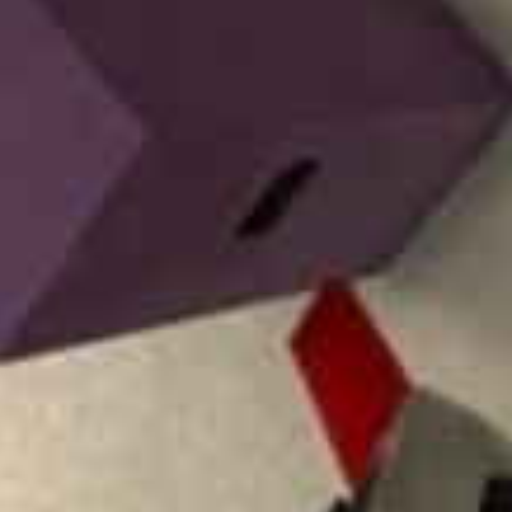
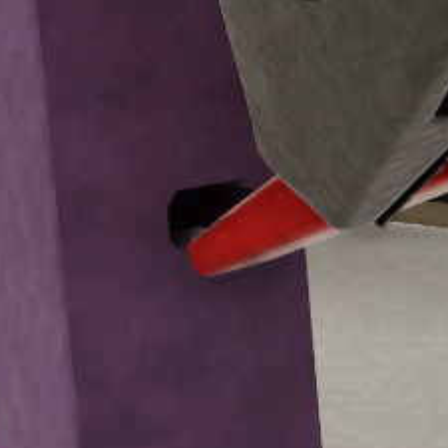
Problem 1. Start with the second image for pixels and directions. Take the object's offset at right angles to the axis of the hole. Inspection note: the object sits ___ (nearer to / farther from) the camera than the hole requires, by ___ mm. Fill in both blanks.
Nearer to, 6.1 mm

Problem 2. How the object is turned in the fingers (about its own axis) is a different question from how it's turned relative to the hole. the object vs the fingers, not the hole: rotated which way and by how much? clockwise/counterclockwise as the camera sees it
counterclockwise, 4°

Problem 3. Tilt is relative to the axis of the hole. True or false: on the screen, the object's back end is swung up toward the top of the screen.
True

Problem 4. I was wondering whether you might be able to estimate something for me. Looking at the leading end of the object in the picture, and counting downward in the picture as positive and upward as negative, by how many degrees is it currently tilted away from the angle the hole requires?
+26°

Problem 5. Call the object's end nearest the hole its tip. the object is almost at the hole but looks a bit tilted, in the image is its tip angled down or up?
its tip is angled down.

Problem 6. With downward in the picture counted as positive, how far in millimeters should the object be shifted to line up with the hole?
-4.2 mm

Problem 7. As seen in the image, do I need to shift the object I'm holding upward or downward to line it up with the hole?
upward

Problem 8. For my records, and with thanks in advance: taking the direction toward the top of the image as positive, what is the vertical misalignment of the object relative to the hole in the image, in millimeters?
-4.2 mm
